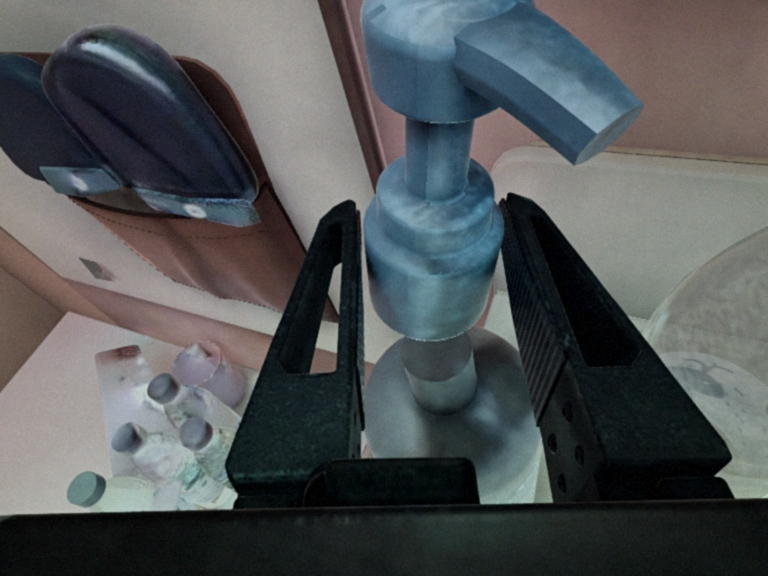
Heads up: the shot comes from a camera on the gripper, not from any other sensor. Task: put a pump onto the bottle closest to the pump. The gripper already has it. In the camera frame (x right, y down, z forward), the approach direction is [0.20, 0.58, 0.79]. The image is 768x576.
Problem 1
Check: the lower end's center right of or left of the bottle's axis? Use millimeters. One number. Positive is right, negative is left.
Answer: 1.9
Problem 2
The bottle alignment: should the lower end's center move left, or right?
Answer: Left
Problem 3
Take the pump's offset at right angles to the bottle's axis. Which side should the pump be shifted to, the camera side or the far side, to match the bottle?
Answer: The far side, 7.2 mm.
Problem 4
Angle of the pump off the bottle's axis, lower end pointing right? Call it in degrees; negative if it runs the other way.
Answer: -10
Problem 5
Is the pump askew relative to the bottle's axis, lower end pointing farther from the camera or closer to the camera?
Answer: Farther
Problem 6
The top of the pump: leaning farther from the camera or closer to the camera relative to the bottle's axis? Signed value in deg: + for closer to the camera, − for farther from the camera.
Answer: 3
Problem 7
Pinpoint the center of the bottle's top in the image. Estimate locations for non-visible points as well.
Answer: (435, 348)
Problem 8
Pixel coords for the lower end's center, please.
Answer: (428, 290)
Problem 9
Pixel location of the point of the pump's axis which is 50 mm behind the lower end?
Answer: (439, 121)
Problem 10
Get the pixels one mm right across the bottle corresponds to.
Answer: 3.0
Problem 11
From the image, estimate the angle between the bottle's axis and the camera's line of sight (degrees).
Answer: 29°
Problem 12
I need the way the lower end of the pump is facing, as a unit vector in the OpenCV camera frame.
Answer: [0.03, 0.57, 0.82]
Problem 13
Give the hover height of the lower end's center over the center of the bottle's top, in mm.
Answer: 42.4 mm
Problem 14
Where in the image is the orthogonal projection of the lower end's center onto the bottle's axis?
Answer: (415, 270)
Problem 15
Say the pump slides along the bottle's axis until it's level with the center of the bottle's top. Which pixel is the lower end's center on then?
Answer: (445, 366)
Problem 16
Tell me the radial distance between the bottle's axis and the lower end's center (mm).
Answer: 7.5 mm
